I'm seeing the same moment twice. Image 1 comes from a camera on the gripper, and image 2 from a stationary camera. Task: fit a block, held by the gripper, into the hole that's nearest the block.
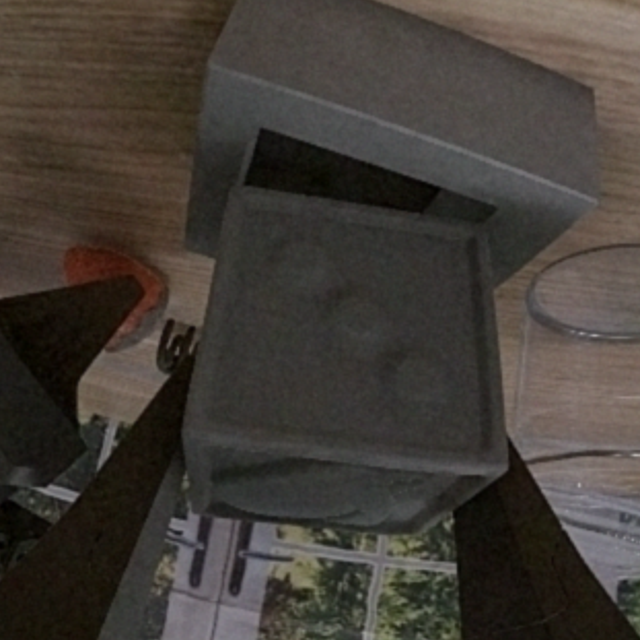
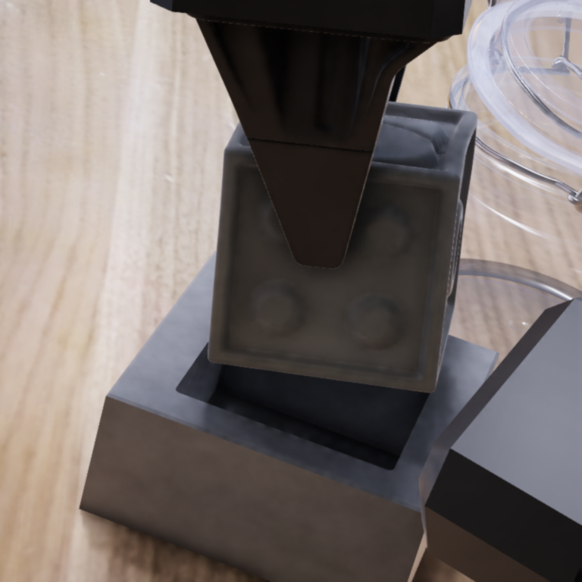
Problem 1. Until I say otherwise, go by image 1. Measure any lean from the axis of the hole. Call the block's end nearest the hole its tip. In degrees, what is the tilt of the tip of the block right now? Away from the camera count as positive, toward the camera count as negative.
+10°
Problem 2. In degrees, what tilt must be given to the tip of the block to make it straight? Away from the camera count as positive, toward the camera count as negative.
-10°
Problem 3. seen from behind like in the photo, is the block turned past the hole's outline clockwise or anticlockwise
anticlockwise
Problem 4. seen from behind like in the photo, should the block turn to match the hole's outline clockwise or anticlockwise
clockwise
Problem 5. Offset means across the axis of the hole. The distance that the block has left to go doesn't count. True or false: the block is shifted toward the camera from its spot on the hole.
False
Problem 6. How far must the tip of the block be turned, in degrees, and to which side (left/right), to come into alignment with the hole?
7 degrees, right
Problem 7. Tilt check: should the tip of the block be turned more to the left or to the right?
right
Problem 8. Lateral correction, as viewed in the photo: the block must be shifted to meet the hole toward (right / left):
Left
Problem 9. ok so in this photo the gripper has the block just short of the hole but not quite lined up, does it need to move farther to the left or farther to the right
farther to the left
